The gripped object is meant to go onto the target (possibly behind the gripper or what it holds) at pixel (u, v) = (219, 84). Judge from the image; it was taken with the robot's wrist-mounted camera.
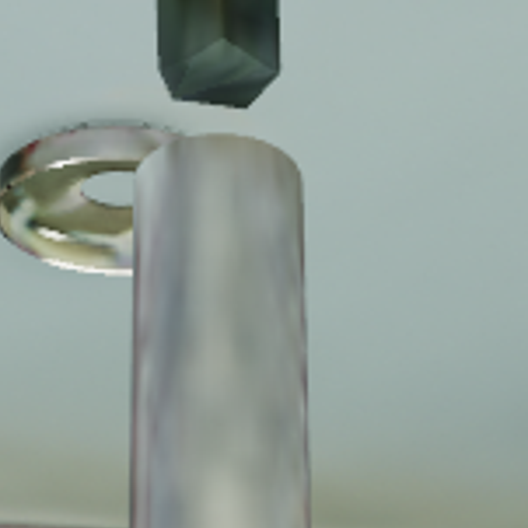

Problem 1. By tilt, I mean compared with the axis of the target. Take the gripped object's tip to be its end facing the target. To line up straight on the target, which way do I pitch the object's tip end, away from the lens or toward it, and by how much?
Toward the lens, 8°
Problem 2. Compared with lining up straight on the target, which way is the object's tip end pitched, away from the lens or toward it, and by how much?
Away from the lens, 8°
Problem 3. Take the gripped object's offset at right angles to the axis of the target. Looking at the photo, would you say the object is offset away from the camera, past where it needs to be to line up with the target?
Yes
